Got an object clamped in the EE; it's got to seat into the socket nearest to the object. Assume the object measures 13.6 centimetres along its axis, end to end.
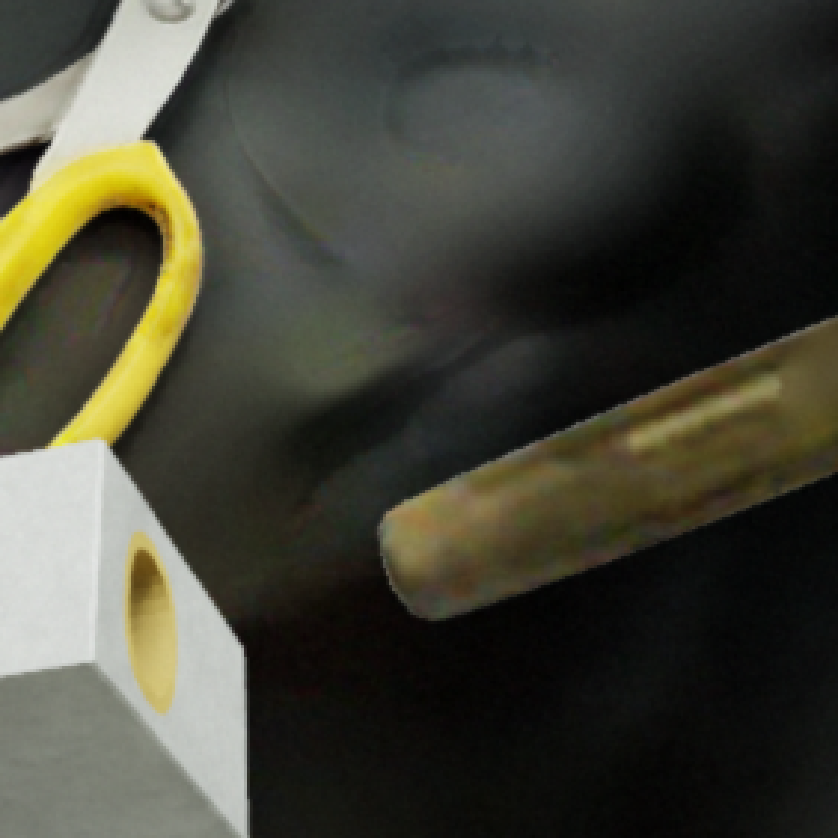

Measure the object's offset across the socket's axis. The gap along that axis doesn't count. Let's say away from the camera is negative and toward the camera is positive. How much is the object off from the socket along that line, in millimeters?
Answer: +12.2 mm
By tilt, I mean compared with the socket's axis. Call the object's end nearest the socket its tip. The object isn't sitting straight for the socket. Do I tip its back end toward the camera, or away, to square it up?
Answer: Away
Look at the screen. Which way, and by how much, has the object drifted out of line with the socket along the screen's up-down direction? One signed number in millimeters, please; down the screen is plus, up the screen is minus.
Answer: -1.0 mm
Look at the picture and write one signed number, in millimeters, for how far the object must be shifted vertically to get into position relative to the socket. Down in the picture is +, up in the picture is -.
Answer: +1.0 mm
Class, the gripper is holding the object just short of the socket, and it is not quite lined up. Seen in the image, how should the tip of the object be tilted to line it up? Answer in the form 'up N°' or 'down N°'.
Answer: up 12.0°
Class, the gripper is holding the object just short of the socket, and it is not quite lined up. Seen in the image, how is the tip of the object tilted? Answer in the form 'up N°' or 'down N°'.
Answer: down 12.0°
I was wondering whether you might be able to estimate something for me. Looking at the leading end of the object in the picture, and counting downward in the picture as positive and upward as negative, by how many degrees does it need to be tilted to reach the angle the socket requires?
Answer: -12.0°
